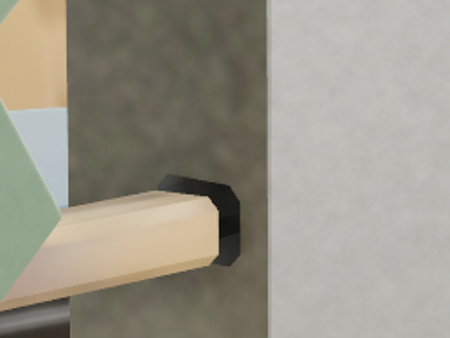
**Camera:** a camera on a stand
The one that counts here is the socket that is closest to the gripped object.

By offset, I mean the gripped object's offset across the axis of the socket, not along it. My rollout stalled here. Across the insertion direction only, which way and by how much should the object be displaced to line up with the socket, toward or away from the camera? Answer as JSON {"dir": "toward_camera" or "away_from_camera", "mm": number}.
{"dir": "away_from_camera", "mm": 2.0}

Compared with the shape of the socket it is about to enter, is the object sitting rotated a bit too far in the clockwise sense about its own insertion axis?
No

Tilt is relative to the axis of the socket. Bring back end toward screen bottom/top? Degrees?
Toward screen bottom, 3°

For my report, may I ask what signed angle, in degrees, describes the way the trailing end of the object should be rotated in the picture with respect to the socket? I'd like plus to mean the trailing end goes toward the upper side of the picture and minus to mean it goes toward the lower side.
-3°
